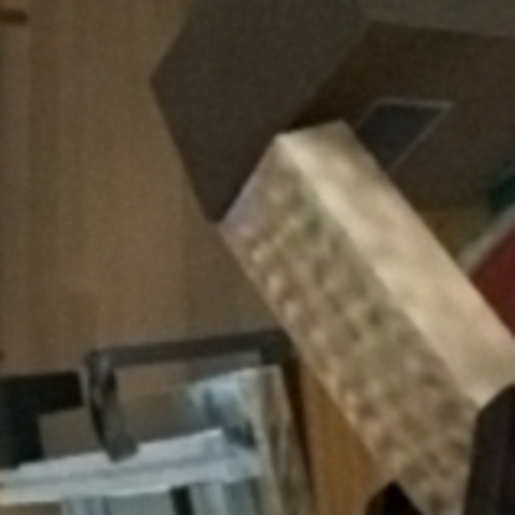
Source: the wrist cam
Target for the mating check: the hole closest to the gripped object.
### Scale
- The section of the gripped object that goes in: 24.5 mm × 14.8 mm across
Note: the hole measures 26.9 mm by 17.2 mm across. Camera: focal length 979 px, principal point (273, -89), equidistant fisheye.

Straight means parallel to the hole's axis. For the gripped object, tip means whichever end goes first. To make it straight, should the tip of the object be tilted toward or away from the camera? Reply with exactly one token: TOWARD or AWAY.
AWAY
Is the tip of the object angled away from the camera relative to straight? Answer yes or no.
no
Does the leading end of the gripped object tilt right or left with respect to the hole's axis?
Left
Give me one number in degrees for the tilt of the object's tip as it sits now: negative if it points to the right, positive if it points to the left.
+9°
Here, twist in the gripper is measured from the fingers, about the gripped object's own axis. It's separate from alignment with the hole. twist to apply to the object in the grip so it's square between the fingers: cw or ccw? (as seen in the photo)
cw
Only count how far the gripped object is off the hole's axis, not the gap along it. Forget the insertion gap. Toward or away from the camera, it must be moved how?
Away from the camera
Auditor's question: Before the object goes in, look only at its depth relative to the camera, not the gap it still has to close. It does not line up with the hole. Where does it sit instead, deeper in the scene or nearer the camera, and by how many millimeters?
Nearer the camera, 15.3 mm
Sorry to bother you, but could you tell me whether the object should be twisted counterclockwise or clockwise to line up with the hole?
Clockwise
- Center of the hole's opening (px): (369, 154)
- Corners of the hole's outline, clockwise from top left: (378, 103), (446, 106), (362, 198), (293, 200)
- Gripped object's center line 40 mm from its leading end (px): (425, 374)
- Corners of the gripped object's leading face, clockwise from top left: (275, 134), (344, 117), (281, 209), (214, 229)
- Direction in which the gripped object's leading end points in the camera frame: [-0.53, -0.63, 0.57]
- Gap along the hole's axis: 0.0033 m
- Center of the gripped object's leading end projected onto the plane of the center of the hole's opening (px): (270, 159)
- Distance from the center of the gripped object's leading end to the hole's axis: 0.0216 m
